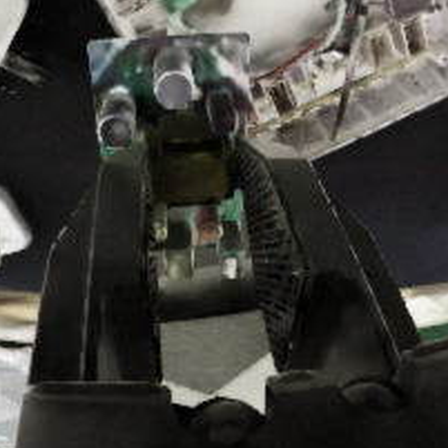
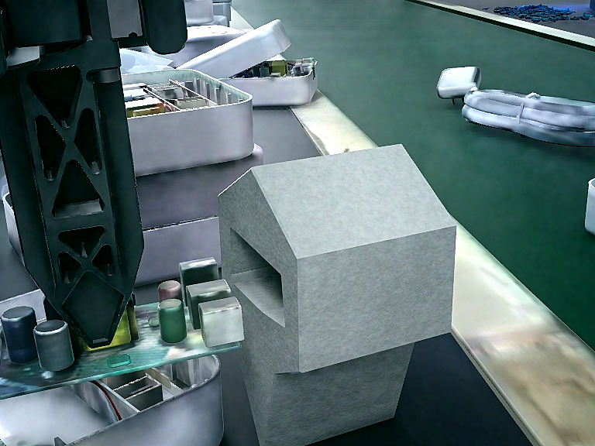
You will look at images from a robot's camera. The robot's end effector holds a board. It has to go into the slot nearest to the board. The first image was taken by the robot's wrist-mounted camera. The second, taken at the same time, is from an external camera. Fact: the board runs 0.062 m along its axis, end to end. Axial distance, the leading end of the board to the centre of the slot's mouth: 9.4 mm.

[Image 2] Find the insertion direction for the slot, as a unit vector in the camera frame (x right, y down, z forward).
[0.90, -0.17, 0.41]
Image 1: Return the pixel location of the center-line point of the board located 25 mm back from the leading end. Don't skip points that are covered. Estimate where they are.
[176, 192]
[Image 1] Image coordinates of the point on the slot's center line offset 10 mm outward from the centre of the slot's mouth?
[192, 271]
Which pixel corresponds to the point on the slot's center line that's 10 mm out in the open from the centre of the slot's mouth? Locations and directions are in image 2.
[222, 284]
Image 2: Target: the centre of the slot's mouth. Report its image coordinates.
[255, 277]
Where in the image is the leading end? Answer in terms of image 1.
[179, 264]
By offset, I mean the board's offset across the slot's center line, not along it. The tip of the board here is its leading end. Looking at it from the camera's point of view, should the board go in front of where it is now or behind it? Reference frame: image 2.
behind
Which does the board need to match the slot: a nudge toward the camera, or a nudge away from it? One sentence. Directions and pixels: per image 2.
It needs a nudge away from the camera.
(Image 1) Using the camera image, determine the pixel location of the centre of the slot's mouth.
[198, 293]
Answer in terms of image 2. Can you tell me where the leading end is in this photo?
[230, 301]
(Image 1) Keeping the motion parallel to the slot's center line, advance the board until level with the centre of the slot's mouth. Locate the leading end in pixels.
[184, 284]
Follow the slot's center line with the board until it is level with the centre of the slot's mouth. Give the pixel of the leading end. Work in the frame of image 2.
[260, 294]
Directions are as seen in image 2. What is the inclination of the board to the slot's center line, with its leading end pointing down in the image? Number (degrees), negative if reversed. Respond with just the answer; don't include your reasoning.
+2
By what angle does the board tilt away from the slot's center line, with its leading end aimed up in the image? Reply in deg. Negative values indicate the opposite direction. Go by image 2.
-2
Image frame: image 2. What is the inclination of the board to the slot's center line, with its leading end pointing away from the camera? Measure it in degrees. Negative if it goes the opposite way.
-9
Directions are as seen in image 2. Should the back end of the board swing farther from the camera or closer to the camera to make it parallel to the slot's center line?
Closer
